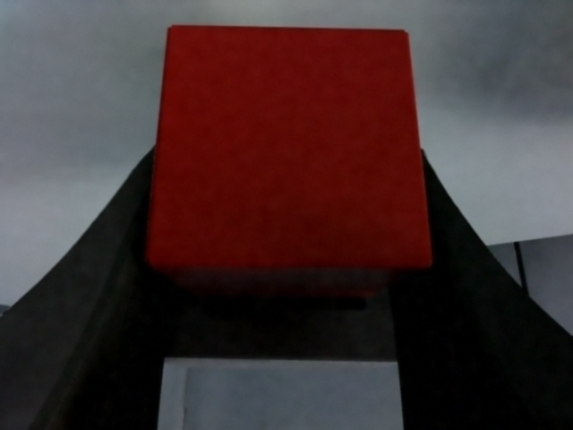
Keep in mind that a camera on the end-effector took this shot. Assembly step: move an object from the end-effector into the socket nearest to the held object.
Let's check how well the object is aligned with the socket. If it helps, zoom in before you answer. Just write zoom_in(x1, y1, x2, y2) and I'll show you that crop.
zoom_in(110, 70, 430, 390)
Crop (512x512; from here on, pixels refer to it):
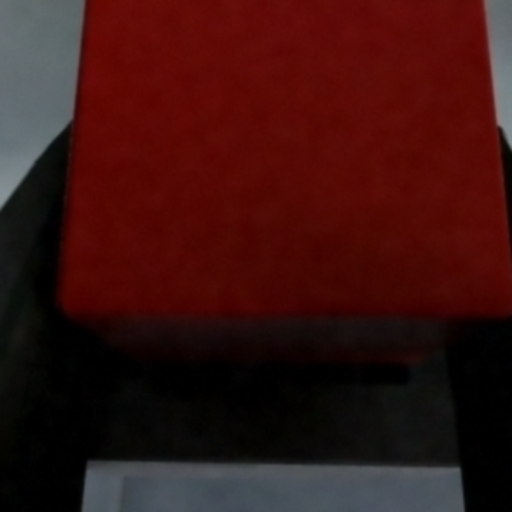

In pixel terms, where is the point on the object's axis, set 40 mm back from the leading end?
[282, 133]

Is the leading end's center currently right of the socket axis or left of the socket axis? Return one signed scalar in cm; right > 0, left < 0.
0.05

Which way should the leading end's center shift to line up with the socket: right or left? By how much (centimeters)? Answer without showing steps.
left, 0.05 cm

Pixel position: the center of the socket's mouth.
[272, 248]

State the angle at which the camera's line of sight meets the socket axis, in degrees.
21.3 deg

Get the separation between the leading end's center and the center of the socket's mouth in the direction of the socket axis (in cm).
0.86 cm

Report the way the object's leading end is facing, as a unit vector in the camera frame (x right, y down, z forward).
[-0.03, 0.30, 0.95]

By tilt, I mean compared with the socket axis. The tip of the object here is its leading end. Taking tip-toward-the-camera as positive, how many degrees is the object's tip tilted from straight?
-5.1 degrees

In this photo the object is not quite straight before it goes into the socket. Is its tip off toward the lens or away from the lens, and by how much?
Away from the lens, 5.1°

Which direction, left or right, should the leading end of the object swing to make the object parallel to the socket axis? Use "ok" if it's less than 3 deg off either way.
ok

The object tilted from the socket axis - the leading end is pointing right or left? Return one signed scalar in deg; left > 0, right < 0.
-0.5

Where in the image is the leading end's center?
[276, 227]

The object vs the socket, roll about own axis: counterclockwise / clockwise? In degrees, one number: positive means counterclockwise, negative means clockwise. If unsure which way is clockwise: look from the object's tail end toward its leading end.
1.2

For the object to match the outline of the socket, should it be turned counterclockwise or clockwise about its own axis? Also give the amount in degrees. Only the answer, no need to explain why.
clockwise, 1.2 deg

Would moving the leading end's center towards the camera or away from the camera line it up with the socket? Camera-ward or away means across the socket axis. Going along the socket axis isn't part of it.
towards

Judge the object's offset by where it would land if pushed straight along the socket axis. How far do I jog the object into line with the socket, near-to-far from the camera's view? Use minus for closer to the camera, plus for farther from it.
-0.8 mm

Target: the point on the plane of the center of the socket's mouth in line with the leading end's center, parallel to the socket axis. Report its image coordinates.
[275, 244]

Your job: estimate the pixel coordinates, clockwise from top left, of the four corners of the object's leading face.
[149, 105], [403, 108], [418, 364], [133, 363]

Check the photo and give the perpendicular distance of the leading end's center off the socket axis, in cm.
0.10 cm
